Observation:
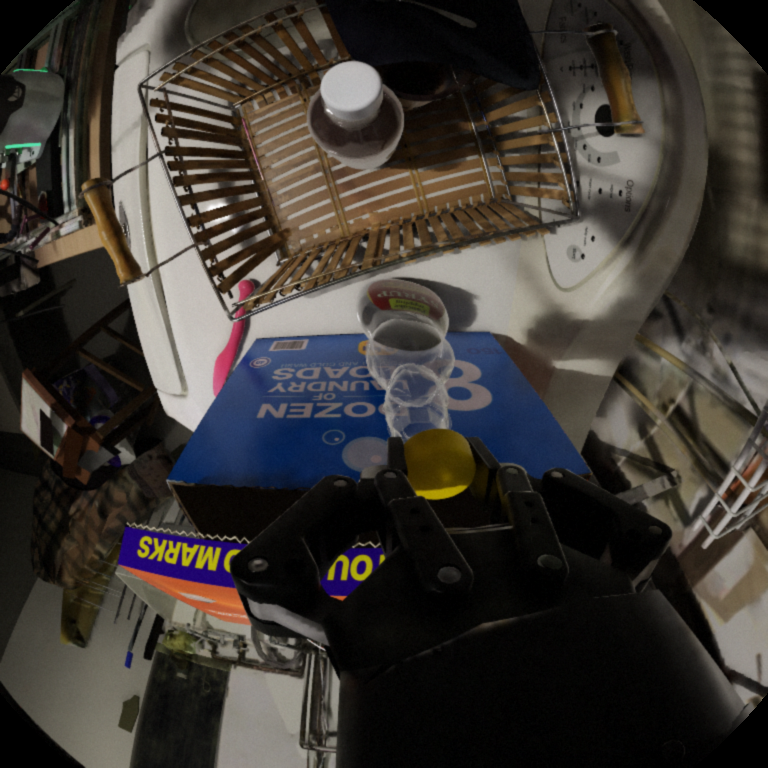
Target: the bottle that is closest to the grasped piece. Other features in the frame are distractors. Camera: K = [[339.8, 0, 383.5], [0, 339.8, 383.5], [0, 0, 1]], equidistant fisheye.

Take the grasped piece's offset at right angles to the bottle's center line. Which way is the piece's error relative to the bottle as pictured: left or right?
Right
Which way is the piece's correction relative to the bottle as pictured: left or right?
Left
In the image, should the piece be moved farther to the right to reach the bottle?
No
